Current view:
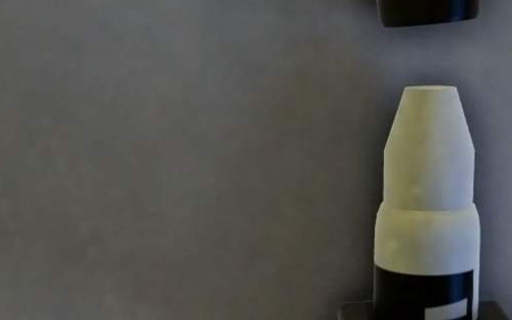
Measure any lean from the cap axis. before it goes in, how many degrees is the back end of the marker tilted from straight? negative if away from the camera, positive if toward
+3°

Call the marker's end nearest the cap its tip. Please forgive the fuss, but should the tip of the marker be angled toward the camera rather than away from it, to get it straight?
Yes

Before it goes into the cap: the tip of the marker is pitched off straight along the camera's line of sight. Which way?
Away from the lens

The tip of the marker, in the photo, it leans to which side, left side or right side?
right

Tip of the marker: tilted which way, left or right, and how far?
4° to the right
